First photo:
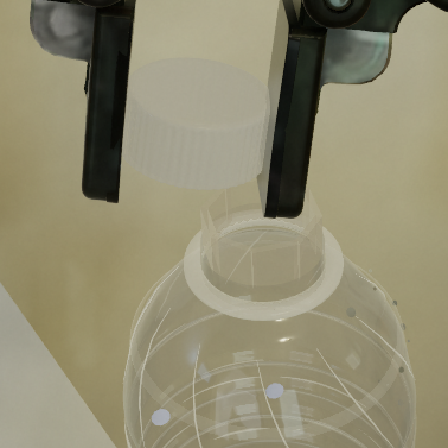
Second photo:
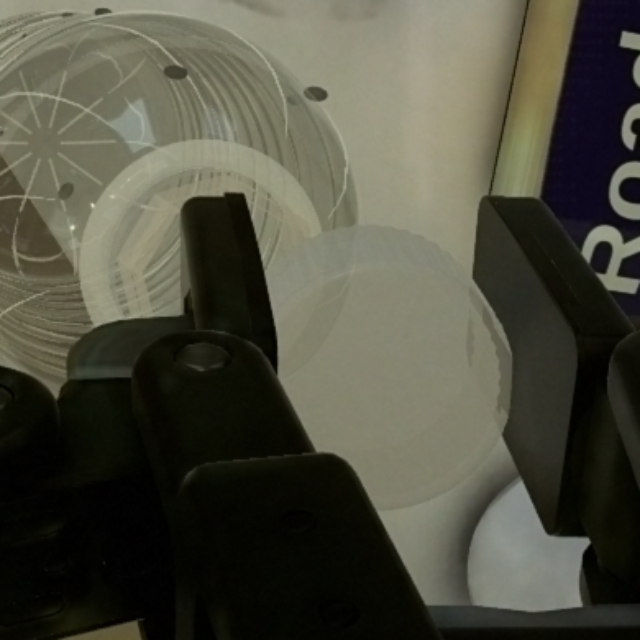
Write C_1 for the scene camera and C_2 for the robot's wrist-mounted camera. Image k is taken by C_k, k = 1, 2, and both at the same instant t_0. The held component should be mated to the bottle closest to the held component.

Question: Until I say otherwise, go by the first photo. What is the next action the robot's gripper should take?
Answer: Swing the held component's tail end 10.2 degrees left and 7.1 degrees to the near side, pivoting on its leading end. Shift the held component 12.7 mm right and 6.2 mm to the near side. Then guide it straight on.
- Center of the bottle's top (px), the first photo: [261, 212]
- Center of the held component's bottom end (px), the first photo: [192, 150]
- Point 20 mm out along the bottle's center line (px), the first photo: [257, 130]
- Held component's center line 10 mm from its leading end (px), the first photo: [198, 105]
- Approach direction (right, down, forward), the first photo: [0.09, 0.81, 0.58]
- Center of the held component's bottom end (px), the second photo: [362, 346]
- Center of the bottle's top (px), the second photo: [228, 282]
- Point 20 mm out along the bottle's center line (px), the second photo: [273, 317]
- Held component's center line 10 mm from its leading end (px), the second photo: [376, 379]
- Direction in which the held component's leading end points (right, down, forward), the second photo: [-0.02, -0.26, 0.96]
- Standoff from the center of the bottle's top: 11.4 mm
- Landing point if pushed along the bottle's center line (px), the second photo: [331, 325]
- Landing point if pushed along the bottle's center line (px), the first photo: [195, 195]

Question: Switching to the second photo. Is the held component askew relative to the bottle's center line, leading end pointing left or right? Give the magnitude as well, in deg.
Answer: 9.9 degrees right

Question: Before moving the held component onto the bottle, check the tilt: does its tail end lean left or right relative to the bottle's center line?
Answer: Left
